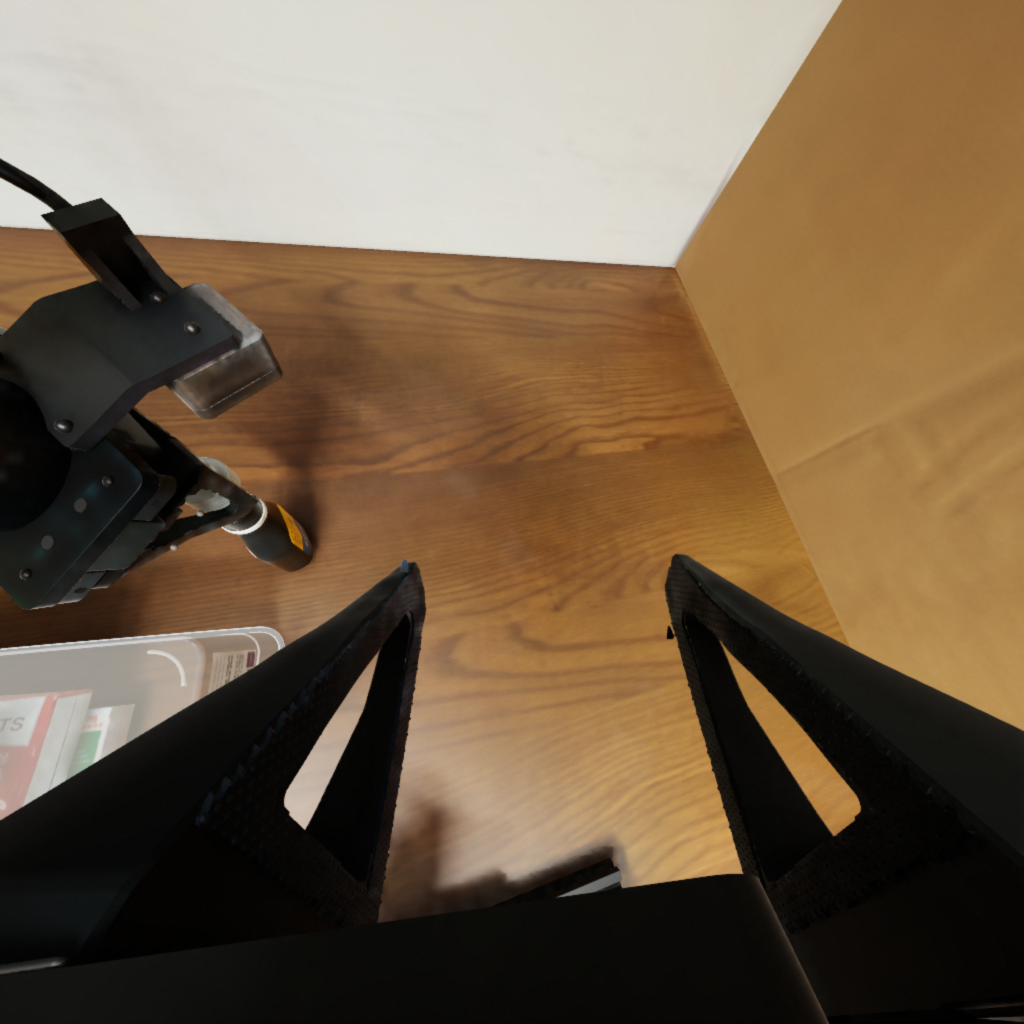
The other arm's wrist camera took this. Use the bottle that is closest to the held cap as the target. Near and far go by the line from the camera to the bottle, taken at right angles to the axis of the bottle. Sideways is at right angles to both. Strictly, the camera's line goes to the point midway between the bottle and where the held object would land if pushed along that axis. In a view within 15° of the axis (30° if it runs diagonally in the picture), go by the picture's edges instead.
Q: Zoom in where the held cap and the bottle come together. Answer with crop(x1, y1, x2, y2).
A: crop(150, 440, 270, 560)
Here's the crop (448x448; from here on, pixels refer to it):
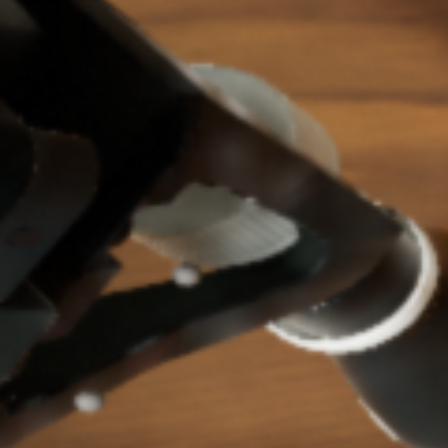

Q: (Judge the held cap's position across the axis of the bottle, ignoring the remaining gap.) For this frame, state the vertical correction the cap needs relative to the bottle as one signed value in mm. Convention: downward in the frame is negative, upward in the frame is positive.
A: -2.4 mm

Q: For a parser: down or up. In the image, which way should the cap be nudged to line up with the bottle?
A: down

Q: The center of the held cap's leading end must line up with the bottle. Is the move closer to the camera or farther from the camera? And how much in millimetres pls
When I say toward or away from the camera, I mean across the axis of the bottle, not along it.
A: 0.3 mm farther
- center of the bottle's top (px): (305,247)
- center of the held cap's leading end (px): (235,182)
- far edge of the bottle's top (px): (250,210)
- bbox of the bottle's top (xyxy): [225, 186, 383, 312]
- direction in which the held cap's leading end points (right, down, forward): [-0.19, 0.34, 0.92]
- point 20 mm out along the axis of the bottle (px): (244,206)
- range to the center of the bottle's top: 31.1 cm
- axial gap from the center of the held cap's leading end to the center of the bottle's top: 26.6 mm
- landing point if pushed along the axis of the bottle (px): (317,239)
